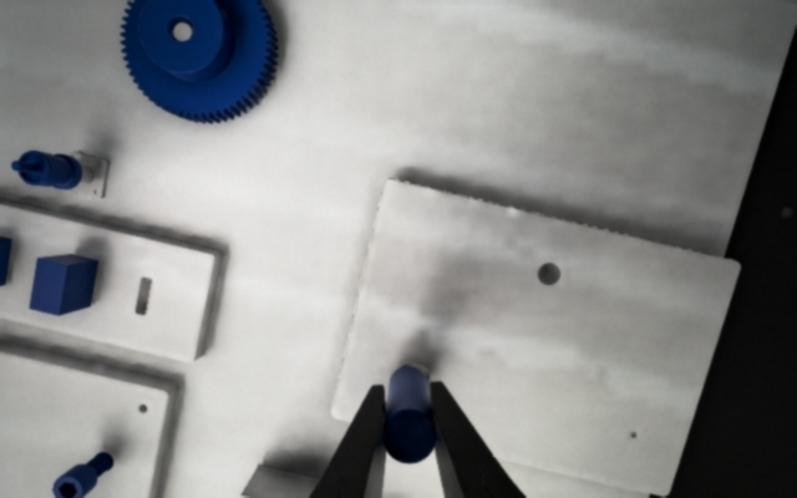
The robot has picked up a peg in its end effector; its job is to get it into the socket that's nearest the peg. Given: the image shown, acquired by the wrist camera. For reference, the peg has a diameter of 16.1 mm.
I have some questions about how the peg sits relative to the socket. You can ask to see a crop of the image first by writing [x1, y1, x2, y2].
[350, 348, 500, 498]
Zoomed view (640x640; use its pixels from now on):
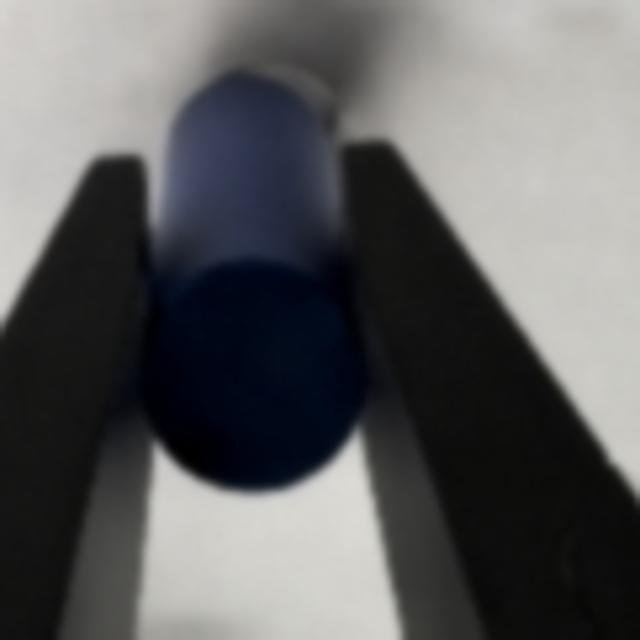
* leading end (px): [247, 156]
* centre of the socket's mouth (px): [267, 147]
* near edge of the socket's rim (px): [265, 64]
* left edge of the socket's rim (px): [182, 148]
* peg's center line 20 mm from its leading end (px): [248, 229]
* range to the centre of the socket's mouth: 17.8 cm
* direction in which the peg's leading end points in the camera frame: [0.02, 0.03, 1.00]
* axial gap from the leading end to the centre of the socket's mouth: 2.5 mm
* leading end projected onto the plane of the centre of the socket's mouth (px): [246, 145]

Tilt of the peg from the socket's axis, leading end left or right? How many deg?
0°

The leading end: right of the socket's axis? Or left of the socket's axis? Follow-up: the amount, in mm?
left, 2.0 mm

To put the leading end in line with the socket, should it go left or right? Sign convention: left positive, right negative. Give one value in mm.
-2.0

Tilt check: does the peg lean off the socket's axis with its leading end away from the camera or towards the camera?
away

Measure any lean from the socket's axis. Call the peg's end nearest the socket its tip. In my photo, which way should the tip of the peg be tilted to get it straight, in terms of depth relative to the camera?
Toward the camera
